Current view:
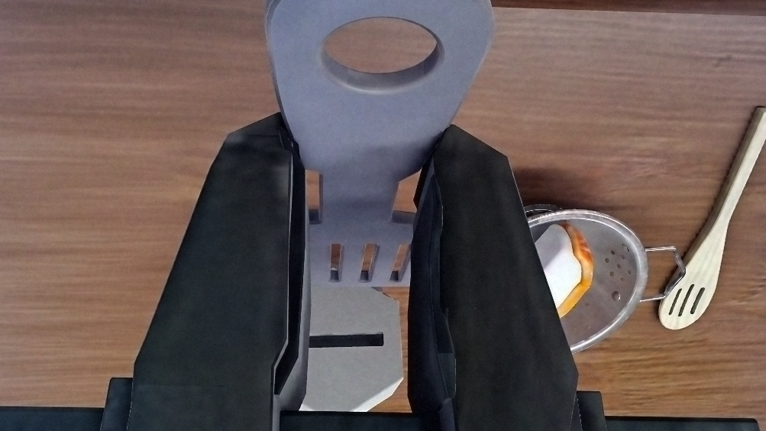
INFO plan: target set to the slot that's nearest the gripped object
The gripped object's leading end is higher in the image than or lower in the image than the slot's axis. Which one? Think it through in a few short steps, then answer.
Leading end at (348, 282), slot at (333, 340)
Gap along the axis ≈ 116.4 mm
Pushed straight in, it lands at (335, 374)
Its miss has a component of 34.2 px down in the image
Scale that way ≈ 2.4 px/mm
Offset = 34.2 / 2.4 = 14.3 mm
Answer: lower
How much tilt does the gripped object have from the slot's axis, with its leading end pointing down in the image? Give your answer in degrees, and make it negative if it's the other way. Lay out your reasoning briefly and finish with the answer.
Leading end at (348, 282)
50 mm back along its center line: (359, 193)
If it were straight, that would be at (362, 184)
The difference has a component of 9.0 px down in the image
At about 5.37 px/mm, that's 9.0 / 5.37 = 1.7 mm
Its back end leans asin(1.7 / 50) = 2° that way, so its leading end points up in the image
Answer: -2
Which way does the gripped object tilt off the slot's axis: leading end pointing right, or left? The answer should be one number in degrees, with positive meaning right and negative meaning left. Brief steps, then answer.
Leading end at (348, 282)
50 mm back along its center line: (359, 193)
If it were straight, that would be at (362, 184)
The difference has a component of 3.5 px left
At about 6.06 px/mm, that's 3.5 / 6.06 = 0.6 mm
Its back end leans asin(0.6 / 50) = 1° that way, so its leading end points right
Answer: 1
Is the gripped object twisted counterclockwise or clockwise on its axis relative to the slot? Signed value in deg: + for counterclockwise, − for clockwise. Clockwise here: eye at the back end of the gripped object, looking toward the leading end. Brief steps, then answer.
Across its leading end, its midline runs from (292, 282) to (403, 283)
Matched to the slot, that would run from (292, 283) to (403, 281)
So it's rolled about 2° clockwise
Answer: -2
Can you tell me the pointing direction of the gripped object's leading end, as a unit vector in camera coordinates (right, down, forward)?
[-0.08, 0.39, 0.92]
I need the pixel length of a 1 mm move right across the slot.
2.4
